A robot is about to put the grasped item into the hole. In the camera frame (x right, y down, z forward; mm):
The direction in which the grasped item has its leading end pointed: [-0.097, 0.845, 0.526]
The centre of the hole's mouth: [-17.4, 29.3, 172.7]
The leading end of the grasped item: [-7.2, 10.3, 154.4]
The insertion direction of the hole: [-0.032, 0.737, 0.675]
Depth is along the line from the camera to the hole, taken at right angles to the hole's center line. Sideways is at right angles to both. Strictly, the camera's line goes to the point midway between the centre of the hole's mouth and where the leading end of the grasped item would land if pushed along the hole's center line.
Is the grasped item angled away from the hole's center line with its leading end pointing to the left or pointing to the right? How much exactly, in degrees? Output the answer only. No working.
left, 5 degrees
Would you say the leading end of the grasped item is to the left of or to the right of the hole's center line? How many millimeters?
right, 9.3 mm
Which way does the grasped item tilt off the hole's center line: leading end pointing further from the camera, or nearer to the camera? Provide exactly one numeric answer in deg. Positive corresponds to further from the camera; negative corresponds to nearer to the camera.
-10
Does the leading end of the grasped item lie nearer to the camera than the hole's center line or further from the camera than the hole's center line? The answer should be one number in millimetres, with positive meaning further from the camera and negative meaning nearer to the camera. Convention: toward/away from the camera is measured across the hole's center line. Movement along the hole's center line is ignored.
-1.4
